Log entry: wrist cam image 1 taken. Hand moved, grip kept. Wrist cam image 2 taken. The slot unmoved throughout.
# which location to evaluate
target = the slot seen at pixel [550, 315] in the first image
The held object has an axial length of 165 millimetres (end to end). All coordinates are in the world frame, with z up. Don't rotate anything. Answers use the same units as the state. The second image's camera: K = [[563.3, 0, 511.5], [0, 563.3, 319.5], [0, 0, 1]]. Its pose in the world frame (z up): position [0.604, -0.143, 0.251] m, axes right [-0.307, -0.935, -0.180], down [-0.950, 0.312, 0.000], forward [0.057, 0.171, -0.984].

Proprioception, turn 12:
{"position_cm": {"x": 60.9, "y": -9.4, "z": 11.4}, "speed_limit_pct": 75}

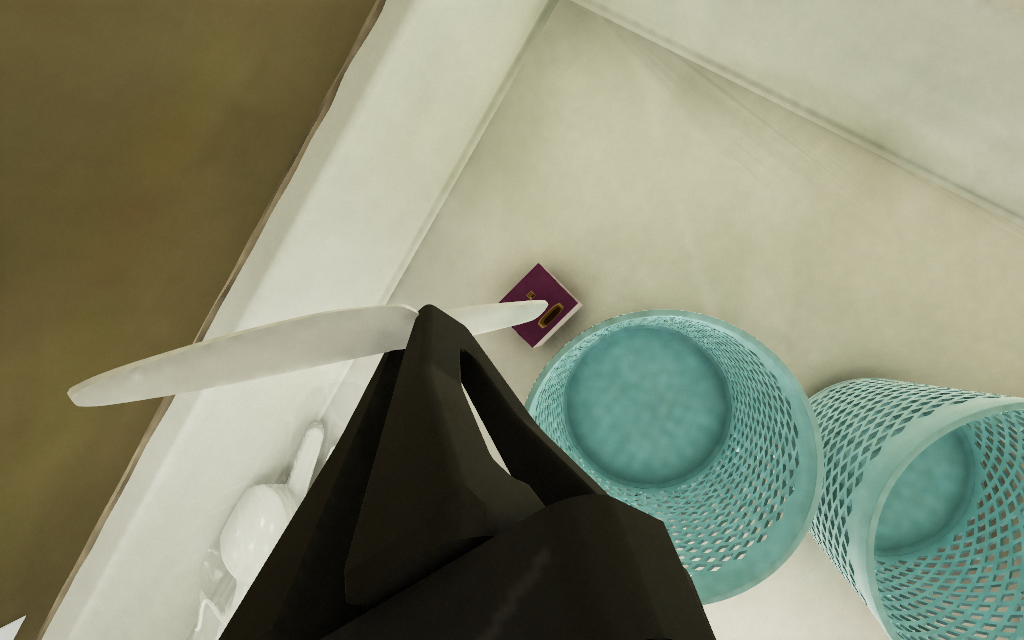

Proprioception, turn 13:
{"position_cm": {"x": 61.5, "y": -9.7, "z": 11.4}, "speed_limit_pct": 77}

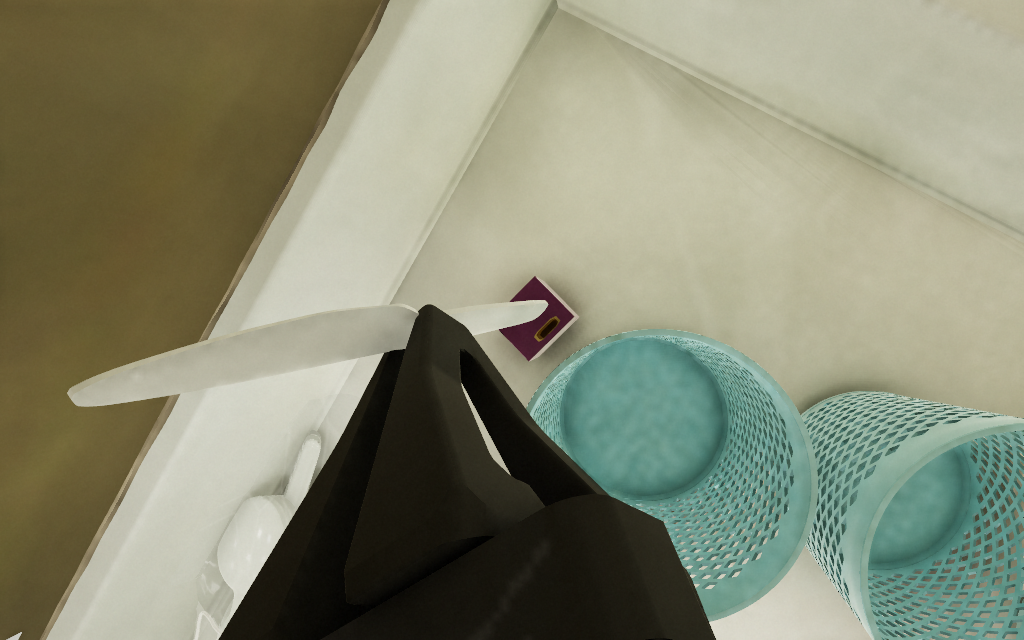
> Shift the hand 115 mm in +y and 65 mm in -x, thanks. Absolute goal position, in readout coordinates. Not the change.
{"x": 55.0, "y": 1.8, "z": 11.4}
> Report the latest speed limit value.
77%
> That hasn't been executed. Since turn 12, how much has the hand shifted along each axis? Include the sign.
{"x": 0.6, "y": -0.3, "z": 0.0}
